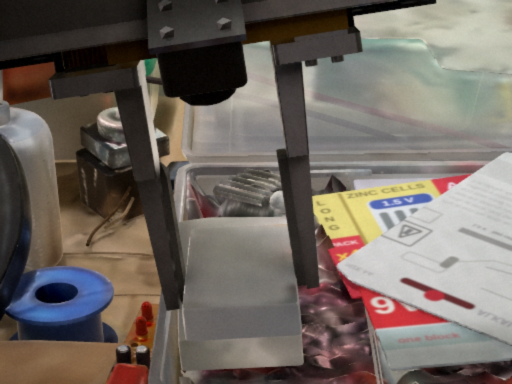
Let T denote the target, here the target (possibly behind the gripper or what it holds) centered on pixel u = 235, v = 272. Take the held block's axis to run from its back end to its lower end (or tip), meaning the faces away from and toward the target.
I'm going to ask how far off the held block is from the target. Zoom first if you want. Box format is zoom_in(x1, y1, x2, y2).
zoom_in(30, 84, 330, 384)
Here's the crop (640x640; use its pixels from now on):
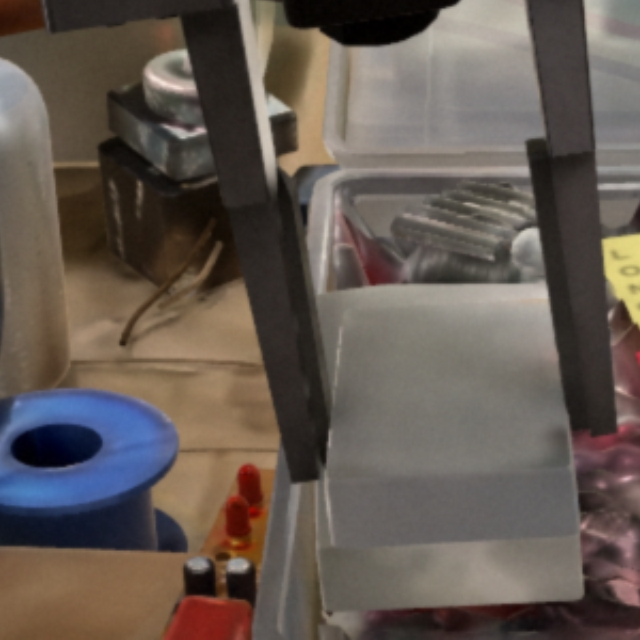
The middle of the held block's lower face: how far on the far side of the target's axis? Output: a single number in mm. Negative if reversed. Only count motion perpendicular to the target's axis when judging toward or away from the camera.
-30.1
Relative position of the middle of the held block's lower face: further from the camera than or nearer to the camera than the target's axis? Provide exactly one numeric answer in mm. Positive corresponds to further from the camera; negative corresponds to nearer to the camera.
-30.1
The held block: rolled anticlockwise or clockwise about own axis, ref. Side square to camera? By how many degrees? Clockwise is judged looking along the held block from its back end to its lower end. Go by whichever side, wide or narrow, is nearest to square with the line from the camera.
Clockwise, 0.8°
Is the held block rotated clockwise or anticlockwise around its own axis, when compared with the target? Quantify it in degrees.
Clockwise, 1.2°
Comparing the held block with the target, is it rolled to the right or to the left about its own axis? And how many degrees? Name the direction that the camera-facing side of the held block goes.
Left, 1.2°
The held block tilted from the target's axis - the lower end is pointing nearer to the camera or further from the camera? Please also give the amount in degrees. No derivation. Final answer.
Nearer, 12.0°
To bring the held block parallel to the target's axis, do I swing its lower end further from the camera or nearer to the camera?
Further
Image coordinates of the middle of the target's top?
(439, 401)
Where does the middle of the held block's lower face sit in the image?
(455, 444)
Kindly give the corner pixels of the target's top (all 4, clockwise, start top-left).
(312, 286), (551, 275), (585, 535), (308, 549)
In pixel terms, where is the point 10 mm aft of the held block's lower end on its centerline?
(451, 382)
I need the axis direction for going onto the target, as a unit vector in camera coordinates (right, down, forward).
[0.03, 0.89, 0.46]
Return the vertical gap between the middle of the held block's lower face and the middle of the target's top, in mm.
9.7 mm
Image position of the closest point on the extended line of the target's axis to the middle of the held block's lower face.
(436, 349)
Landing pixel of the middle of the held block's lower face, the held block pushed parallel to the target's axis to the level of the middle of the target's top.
(457, 498)
